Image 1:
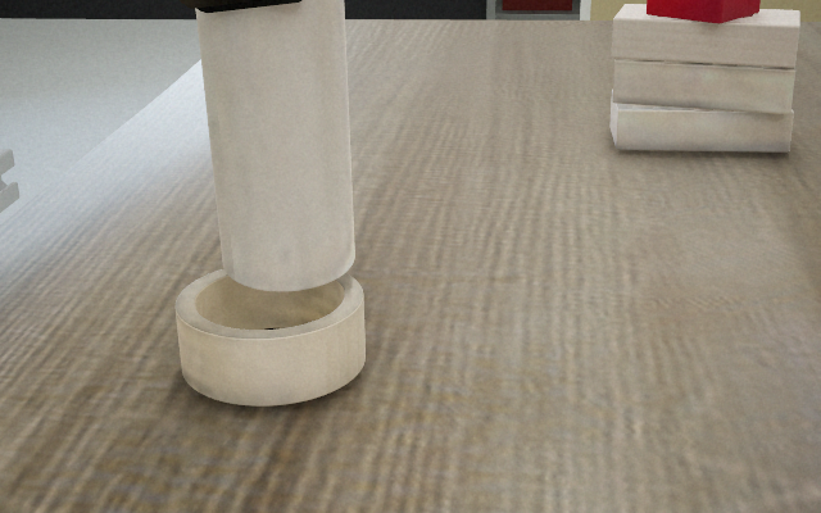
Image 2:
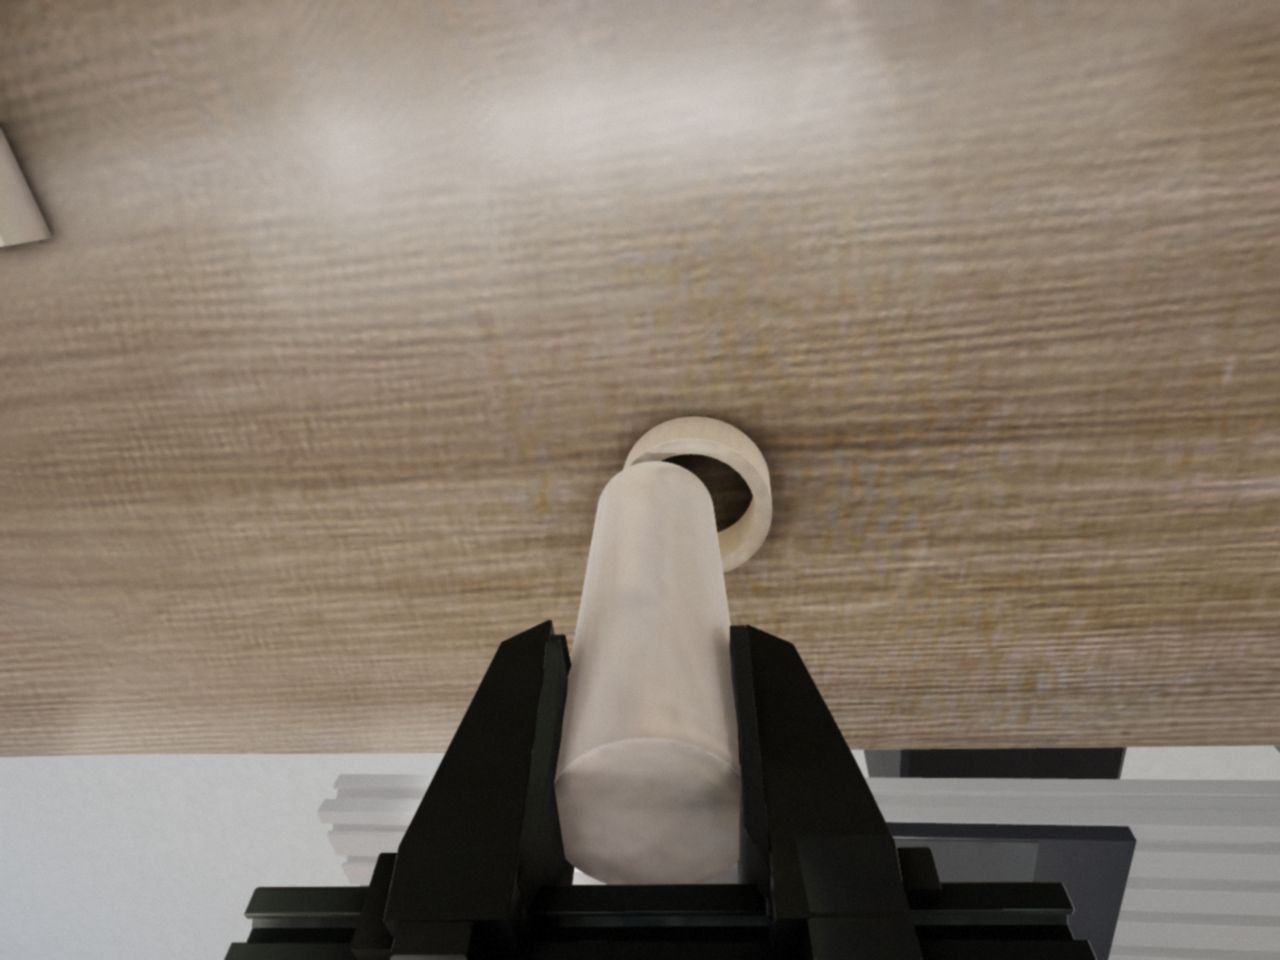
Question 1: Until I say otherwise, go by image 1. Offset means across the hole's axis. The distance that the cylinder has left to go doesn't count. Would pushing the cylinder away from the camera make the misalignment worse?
Yes

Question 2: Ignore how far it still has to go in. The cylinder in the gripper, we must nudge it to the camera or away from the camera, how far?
To the camera, 7.9 mm.

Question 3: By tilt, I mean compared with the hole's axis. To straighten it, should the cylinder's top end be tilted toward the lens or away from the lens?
Away from the lens, 6 degrees.

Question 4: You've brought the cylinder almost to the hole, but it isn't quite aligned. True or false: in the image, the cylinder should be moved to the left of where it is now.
True
